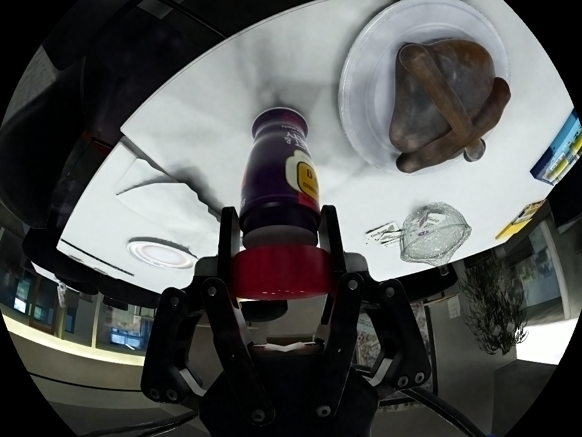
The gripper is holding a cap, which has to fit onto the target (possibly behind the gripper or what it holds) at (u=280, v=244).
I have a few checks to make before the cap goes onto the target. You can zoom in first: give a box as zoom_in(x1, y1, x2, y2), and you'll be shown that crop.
zoom_in(200, 180, 360, 340)
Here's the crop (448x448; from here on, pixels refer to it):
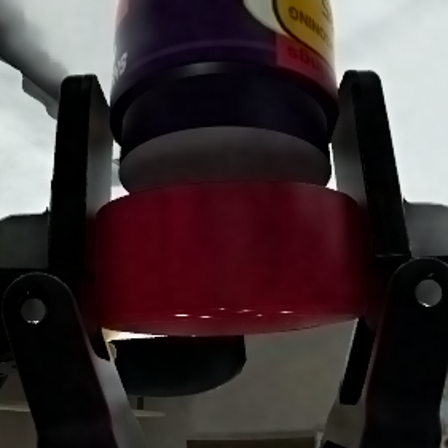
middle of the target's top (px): (225, 180)
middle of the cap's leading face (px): (227, 220)
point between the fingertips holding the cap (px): (221, 80)
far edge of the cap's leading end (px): (227, 246)
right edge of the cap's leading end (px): (356, 213)
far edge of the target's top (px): (225, 219)
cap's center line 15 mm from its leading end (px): (230, 297)
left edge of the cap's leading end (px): (97, 223)
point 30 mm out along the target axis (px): (227, 330)
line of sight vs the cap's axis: 76°
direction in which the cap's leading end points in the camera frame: [-0.06, -0.91, 0.42]
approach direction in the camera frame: [-0.04, -0.84, 0.53]
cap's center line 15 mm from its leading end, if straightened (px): (228, 295)
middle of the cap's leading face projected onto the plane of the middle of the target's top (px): (226, 181)
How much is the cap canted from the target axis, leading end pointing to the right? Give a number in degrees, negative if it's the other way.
-2
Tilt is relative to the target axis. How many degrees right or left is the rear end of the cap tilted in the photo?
2° right.
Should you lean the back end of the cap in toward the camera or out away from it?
toward
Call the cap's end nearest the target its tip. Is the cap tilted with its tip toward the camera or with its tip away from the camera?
It's tilted 7° with its tip toward the camera.
